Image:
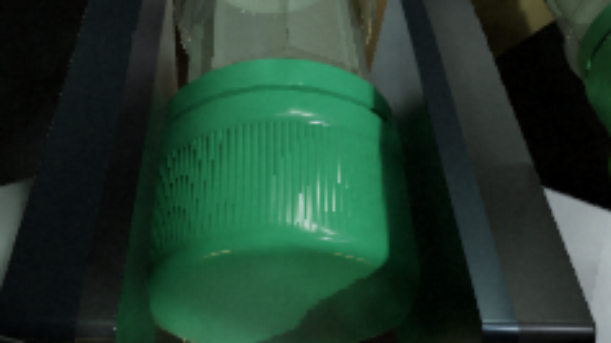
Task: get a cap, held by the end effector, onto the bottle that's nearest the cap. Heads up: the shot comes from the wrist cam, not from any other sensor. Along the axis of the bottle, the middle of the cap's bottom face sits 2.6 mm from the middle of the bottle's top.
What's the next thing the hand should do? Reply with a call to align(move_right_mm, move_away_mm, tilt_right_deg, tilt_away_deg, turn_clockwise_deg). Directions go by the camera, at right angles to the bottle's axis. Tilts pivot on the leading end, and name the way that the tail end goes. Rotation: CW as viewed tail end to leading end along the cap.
align(0.6, -0.3, 1, -4, 0)
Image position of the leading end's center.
(276, 136)
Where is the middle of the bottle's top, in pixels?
(281, 115)
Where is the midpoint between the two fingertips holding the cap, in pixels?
(276, 49)
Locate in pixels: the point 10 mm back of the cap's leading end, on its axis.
(278, 221)
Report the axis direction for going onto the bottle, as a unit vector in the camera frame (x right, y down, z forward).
[-0.03, -0.70, 0.72]
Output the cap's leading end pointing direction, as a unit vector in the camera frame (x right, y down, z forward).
[-0.01, -0.74, 0.67]
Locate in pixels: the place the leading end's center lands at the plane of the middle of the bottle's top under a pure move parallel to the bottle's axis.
(275, 117)
